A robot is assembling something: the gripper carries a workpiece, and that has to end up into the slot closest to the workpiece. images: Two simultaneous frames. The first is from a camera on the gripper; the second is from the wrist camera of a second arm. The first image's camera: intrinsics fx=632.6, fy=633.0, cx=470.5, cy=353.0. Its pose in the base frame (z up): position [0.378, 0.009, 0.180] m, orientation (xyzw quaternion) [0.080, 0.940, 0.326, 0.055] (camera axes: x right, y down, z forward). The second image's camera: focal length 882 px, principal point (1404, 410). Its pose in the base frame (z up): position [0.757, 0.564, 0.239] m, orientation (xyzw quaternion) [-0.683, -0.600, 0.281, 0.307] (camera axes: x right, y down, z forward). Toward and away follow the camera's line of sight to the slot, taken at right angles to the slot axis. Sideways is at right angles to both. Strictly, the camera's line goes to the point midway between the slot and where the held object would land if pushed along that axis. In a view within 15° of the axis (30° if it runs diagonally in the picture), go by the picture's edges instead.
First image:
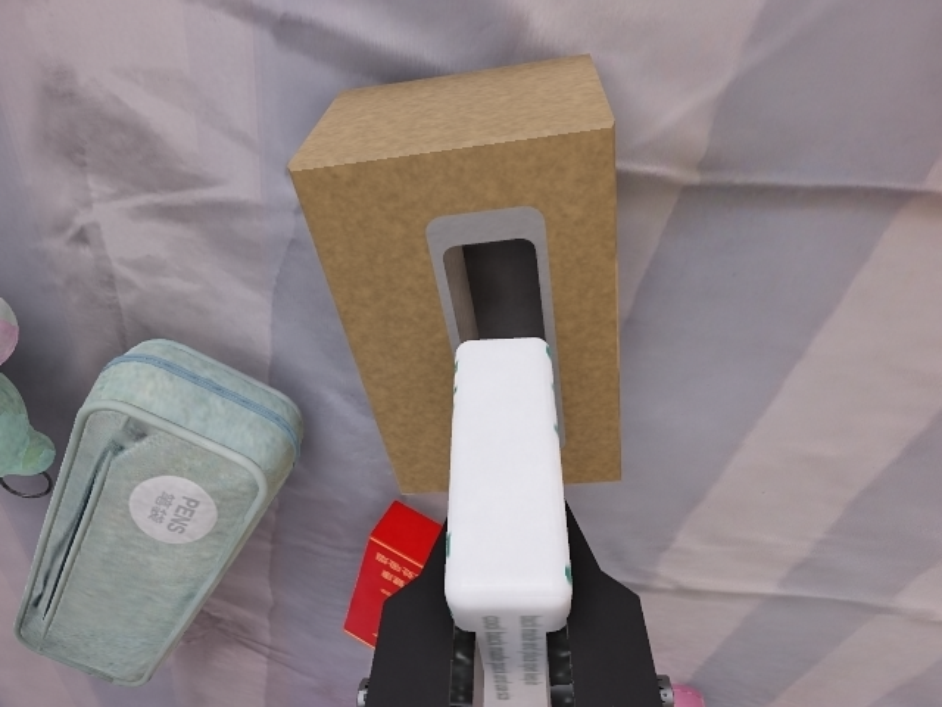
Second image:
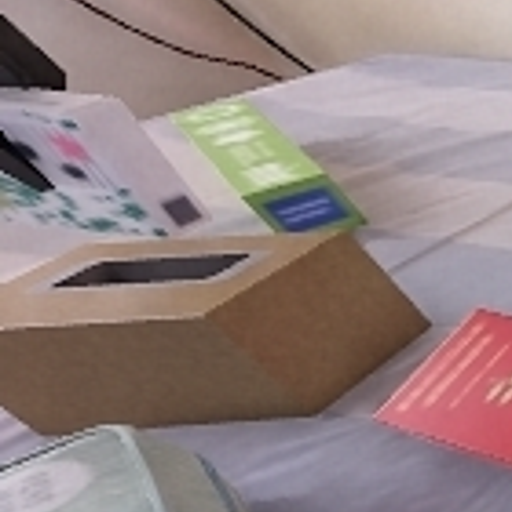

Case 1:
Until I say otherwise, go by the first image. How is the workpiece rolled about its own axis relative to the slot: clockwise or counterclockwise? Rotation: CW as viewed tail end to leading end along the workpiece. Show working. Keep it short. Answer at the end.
Across its leading end, its midline runs from (469, 424) to (546, 421)
Matched to the slot, that would run from (469, 426) to (546, 419)
So it's rolled about 5° clockwise
So: clockwise
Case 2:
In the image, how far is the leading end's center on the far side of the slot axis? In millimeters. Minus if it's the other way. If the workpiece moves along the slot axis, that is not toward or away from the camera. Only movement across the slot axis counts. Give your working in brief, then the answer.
The first image: leading end at (507, 422), slot at (504, 350)
The second image: leading end at (115, 223), slot at (152, 270)
Let g be the gap along the axis, d the offset away from the first image's camera, and s the offset to the right in the first image
s ≈ 1.1 mm
In the first image it looks 15.9 mm out along the axis: 0.62 g + 0.79 d = 15.9
In the second image it looks 18.8 mm out along the axis: 0.96 g - 0.26 d + 0.14 s = 18.8
Solving: g = 20.5 mm, d = 4.0 mm
So: 4.0
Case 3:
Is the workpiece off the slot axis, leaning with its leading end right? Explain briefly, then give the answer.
Leading end at (507, 422)
50 mm back along its center line: (514, 664)
If it were straight, that would be at (505, 645)
The difference has a component of 9.2 px right
At about 6.14 px/mm, that's 9.2 / 6.14 = 1.5 mm
Its tail end leans asin(1.5 / 50) = 2° that way, so its leading end points left
So: no
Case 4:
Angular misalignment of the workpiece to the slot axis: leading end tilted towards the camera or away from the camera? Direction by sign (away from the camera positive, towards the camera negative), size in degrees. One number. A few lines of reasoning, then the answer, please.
If it were straight, the workpiece would be seen about 45° from end-on
It's seen about 54° from end-on
Its tail end leans 54 - 45 = 9° away from the camera, so its leading end points towards the camera
So: -9
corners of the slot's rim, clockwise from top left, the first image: (440, 247), (534, 236), (555, 433), (480, 438)
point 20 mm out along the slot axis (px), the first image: (503, 407)
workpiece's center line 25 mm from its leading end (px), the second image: (62, 162)
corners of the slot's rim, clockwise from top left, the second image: (44, 288), (98, 261), (255, 252), (209, 279)
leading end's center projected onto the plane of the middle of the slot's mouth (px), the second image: (165, 269)
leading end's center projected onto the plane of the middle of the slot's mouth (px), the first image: (508, 363)
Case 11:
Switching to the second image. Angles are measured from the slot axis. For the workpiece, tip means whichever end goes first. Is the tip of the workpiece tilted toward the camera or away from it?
away
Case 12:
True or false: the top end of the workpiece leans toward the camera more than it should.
True
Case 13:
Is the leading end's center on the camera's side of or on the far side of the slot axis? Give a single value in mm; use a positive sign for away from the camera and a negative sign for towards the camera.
-3.1
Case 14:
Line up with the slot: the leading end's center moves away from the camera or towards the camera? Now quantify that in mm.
3.1 mm away
